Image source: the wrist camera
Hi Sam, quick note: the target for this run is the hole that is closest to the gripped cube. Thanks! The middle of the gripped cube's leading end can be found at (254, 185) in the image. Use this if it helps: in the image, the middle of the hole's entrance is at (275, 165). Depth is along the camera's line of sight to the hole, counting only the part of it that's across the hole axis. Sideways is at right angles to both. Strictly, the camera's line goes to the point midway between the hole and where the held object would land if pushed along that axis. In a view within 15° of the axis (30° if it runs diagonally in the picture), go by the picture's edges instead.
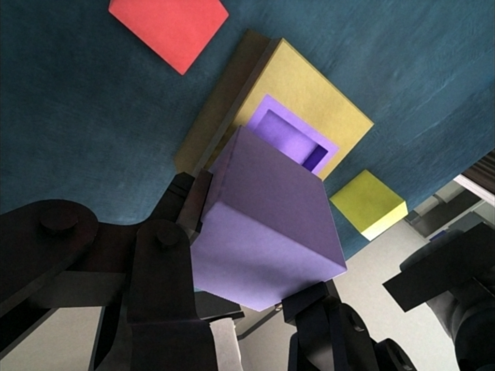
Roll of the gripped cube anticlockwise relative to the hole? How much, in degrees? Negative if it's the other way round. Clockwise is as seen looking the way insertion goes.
1
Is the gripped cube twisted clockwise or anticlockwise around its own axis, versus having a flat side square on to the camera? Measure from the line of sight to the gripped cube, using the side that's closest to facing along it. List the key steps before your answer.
Across its leading end, its midline runs from (214, 161) to (289, 206)
Square to the camera, that would run from (208, 180) to (300, 190)
So it's rolled about 30° clockwise
=> clockwise
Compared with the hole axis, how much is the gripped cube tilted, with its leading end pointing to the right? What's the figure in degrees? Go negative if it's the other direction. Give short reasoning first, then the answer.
Leading end at (254, 185)
50 mm back along its center line: (244, 272)
If it were straight, that would be at (285, 261)
The difference has a component of 42.4 px to the left
At about 2.77 px/mm, that's 42.4 / 2.77 = 15.3 mm
Its tail end leans asin(15.3 / 50) = 18° that way, so its leading end points to the right
=> 18
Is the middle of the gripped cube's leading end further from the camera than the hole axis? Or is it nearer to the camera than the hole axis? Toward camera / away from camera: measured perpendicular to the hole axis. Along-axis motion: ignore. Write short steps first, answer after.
Leading end at (254, 185), hole at (275, 165)
Gap along the axis ≈ 20.1 mm
Pushed straight in, it lands at (247, 168)
Its miss has a component of 11.5 px nearer to the camera
Scale that way ≈ 1.35 px/mm
Offset = 11.5 / 1.35 = 8.5 mm
=> nearer
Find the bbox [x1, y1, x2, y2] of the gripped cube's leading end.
[193, 123, 322, 227]
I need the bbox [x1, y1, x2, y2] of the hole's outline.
[220, 108, 328, 207]
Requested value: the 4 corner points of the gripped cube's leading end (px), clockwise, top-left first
(240, 123), (322, 179), (263, 227), (193, 190)
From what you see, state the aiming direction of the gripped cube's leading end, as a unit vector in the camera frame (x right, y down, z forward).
[0.10, -0.63, 0.77]
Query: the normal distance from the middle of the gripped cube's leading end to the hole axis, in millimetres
18.6
